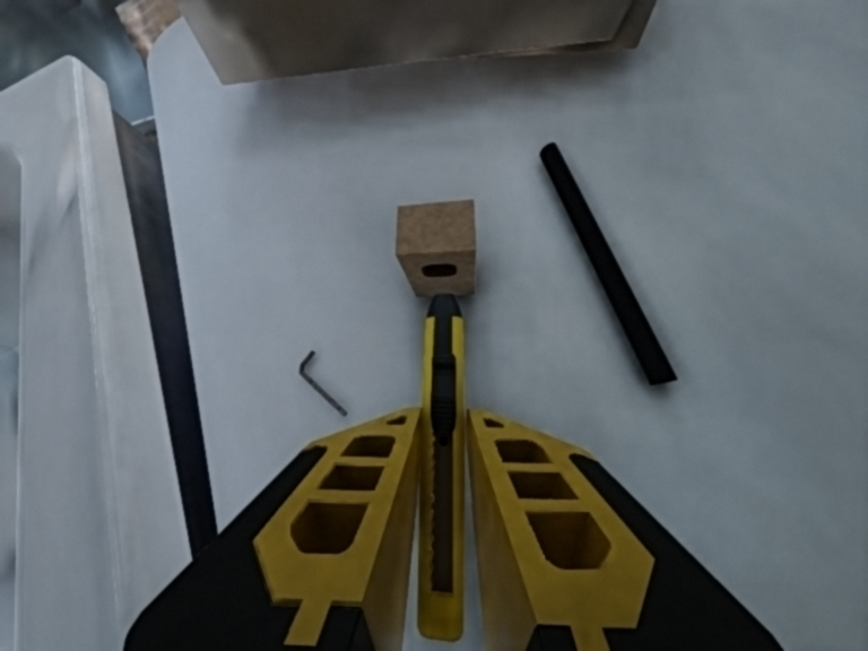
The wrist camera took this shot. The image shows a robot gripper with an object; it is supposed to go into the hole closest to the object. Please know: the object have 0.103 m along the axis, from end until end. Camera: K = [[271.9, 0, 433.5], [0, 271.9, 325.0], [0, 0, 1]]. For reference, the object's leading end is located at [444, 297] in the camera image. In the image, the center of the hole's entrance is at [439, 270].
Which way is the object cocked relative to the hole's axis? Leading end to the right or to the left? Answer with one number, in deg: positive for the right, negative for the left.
+1.2
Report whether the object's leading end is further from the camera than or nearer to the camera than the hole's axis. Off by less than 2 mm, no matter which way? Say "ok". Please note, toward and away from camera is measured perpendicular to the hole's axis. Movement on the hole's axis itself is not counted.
nearer
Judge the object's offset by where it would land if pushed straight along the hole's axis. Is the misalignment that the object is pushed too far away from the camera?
No
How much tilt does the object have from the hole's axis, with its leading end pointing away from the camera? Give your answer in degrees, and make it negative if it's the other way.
+3.1
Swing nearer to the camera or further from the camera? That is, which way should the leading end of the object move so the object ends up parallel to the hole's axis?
nearer
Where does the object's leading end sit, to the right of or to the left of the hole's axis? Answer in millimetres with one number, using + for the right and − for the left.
+2
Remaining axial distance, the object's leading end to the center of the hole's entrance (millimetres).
15 mm
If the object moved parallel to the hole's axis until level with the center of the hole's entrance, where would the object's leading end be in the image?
[444, 264]
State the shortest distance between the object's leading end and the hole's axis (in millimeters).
6 mm
